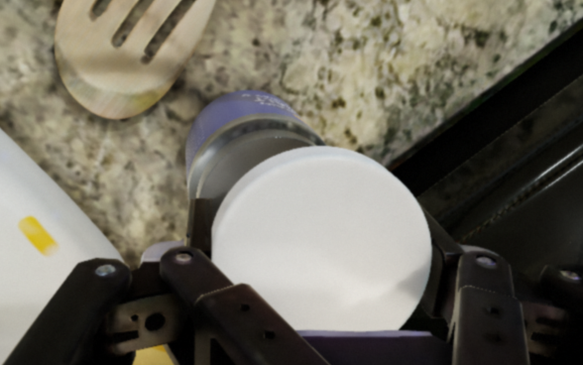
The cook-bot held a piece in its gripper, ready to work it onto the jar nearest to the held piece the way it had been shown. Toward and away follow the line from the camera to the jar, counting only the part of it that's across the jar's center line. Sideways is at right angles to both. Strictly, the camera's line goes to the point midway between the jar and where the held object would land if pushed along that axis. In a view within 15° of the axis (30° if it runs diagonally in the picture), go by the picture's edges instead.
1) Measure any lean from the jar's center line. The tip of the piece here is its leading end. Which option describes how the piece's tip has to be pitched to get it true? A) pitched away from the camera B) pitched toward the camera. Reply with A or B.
B
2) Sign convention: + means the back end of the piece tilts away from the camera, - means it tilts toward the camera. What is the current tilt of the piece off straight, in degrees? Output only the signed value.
-7
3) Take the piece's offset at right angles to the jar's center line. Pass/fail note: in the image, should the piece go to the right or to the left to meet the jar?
To the left
